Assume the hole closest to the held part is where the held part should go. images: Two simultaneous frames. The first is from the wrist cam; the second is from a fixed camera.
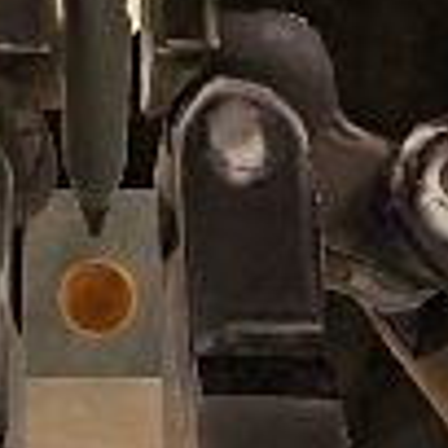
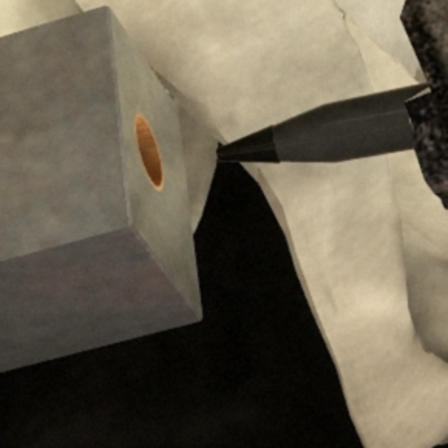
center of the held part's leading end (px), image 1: (95, 232)
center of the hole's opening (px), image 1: (97, 297)
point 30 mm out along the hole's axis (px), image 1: (97, 208)
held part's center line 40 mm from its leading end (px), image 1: (94, 66)
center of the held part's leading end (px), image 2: (217, 155)
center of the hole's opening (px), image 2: (149, 151)
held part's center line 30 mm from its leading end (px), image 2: (396, 120)
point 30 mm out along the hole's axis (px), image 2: (321, 103)
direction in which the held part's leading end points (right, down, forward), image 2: [-0.96, 0.19, 0.20]
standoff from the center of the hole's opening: 9.7 mm
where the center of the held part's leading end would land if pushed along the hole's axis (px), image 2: (162, 170)
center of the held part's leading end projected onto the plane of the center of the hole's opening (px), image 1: (95, 259)
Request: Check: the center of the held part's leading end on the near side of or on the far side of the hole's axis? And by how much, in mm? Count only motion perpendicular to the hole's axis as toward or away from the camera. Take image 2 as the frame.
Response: far side, 5.7 mm
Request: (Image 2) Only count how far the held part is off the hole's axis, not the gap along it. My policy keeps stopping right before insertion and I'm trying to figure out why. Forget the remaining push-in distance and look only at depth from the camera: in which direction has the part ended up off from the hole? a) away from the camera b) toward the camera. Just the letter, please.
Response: a
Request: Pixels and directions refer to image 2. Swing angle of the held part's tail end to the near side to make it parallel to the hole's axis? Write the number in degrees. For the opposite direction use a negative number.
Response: 7
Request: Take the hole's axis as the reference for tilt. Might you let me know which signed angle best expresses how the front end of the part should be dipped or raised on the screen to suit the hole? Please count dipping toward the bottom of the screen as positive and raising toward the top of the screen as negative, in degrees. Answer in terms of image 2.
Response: +5°
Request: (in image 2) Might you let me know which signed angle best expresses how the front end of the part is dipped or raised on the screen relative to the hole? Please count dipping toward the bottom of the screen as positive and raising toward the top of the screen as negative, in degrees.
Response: -5°
